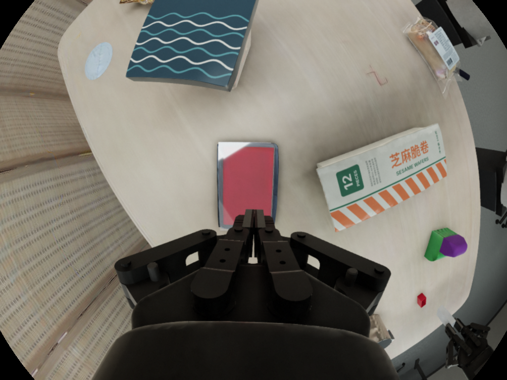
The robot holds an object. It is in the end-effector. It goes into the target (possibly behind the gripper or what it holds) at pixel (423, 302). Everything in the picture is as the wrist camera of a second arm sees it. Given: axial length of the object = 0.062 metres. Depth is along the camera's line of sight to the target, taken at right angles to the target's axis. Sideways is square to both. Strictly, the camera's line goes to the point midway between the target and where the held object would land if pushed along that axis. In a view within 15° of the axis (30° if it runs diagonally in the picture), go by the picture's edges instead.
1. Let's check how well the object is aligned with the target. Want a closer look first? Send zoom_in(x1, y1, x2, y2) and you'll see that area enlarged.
zoom_in(390, 260, 490, 360)
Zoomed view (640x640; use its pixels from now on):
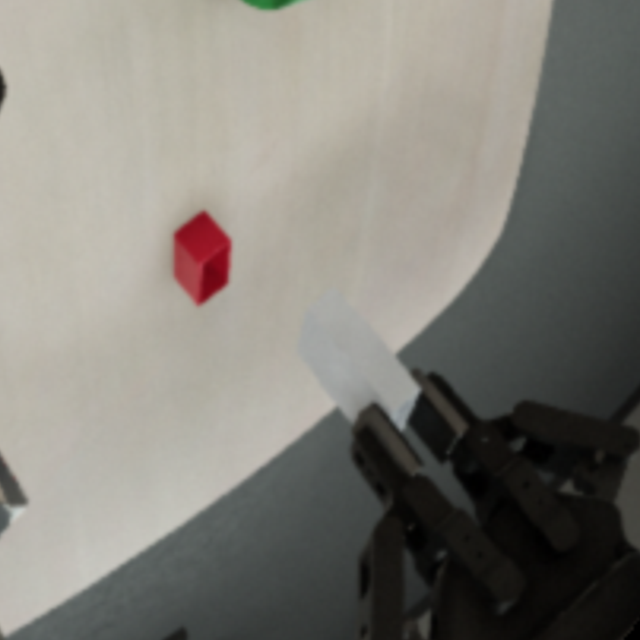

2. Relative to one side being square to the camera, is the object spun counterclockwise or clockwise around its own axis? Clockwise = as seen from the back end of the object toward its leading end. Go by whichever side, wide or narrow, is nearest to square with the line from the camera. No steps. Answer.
Clockwise

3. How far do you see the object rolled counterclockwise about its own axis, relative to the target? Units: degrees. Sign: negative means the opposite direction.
-3

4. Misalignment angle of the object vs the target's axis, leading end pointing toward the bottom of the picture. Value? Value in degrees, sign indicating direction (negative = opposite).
-1

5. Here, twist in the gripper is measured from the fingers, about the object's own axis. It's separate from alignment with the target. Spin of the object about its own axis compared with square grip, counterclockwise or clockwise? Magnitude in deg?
2° counterclockwise

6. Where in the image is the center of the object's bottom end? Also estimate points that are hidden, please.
(314, 319)

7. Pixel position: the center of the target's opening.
(214, 274)

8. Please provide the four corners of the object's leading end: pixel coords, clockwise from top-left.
(306, 308), (334, 285), (322, 330), (295, 352)

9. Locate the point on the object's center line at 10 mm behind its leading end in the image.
(328, 335)

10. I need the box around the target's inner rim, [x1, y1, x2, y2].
[199, 241, 230, 305]

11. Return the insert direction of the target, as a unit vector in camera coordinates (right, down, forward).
[0.03, -0.24, 0.97]

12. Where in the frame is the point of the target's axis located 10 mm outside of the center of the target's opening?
(227, 288)

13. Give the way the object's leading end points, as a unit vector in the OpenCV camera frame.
[0.03, -0.25, 0.97]

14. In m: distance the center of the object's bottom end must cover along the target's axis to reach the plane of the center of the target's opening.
0.0530 m

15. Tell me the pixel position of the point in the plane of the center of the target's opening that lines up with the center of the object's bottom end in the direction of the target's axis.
(245, 241)
